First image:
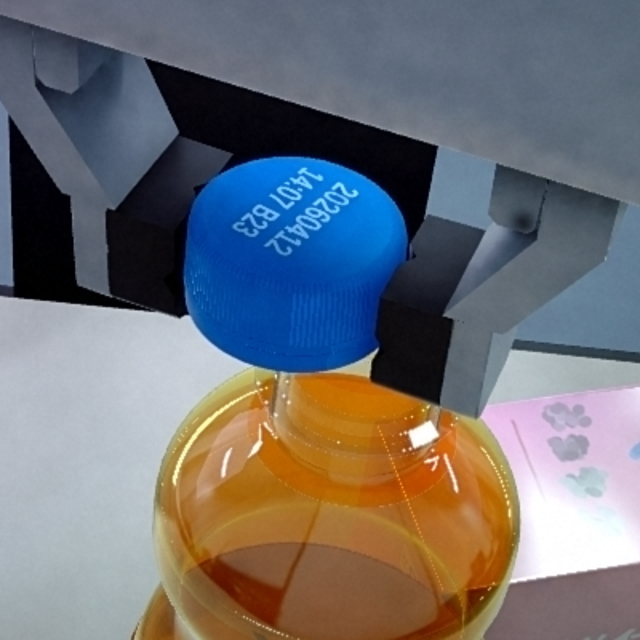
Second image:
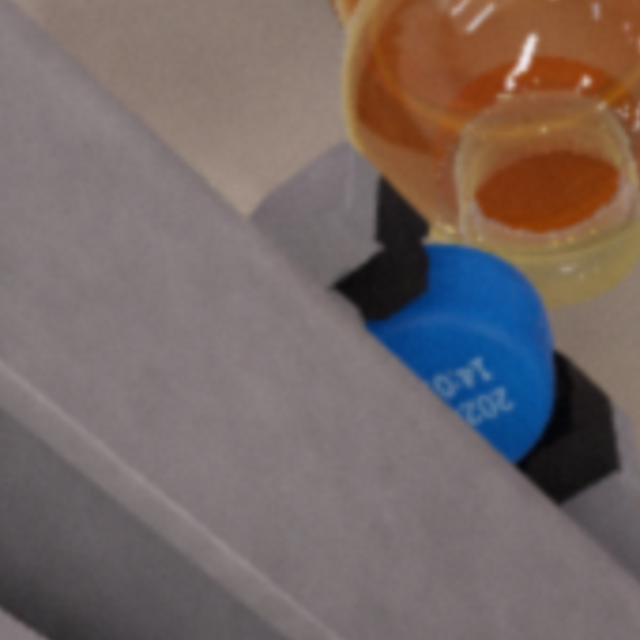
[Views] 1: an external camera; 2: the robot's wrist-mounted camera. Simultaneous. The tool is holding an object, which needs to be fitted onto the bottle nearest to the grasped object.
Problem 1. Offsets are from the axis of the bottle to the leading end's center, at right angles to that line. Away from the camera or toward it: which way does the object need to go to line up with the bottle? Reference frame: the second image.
toward
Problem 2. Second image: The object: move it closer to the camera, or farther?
Closer
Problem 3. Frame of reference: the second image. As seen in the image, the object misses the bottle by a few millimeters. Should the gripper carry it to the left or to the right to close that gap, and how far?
To the right, 16.7 mm
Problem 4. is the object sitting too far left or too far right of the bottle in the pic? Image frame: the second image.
too far left
